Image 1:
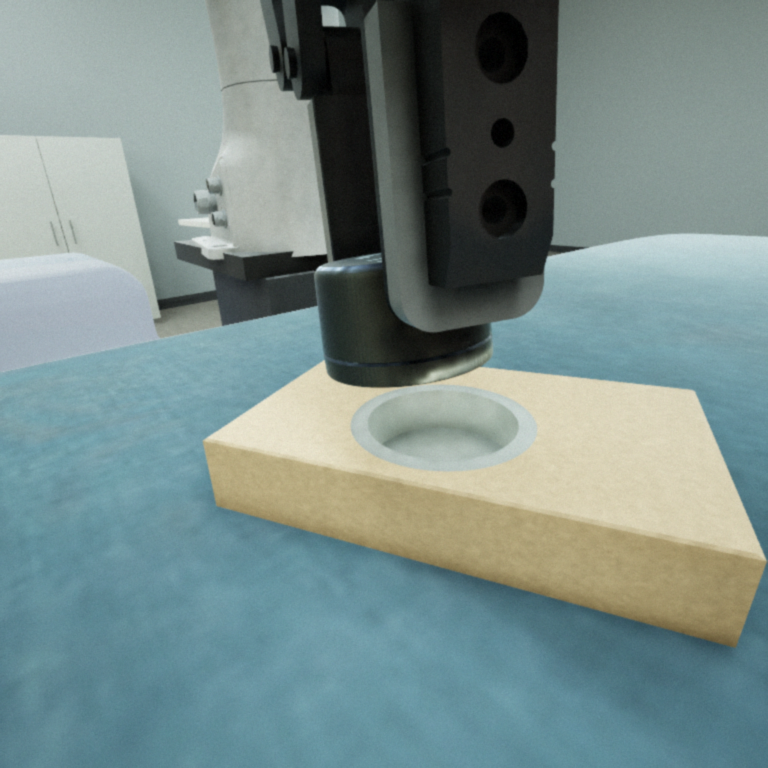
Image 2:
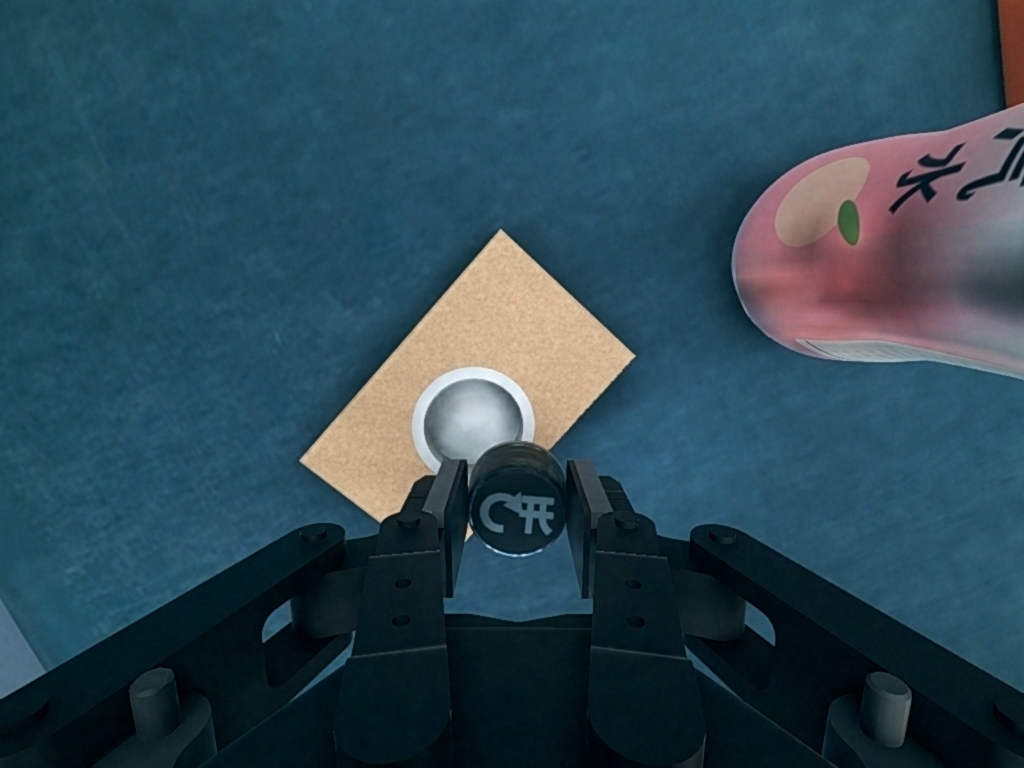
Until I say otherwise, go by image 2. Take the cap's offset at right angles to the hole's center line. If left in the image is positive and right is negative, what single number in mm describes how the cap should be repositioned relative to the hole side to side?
+11 mm

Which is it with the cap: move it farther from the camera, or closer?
Move it closer to the camera, 15 mm.

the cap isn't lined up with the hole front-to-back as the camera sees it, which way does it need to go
forward, toward the camera

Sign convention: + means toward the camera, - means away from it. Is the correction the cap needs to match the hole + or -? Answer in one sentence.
The correction is +.

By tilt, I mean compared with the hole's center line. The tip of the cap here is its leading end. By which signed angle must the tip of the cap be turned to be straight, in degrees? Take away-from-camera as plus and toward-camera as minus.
+3.0°

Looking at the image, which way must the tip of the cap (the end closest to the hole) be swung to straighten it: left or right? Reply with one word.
left

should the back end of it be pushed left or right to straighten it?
right

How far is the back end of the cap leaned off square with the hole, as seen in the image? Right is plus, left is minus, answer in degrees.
-6.4°
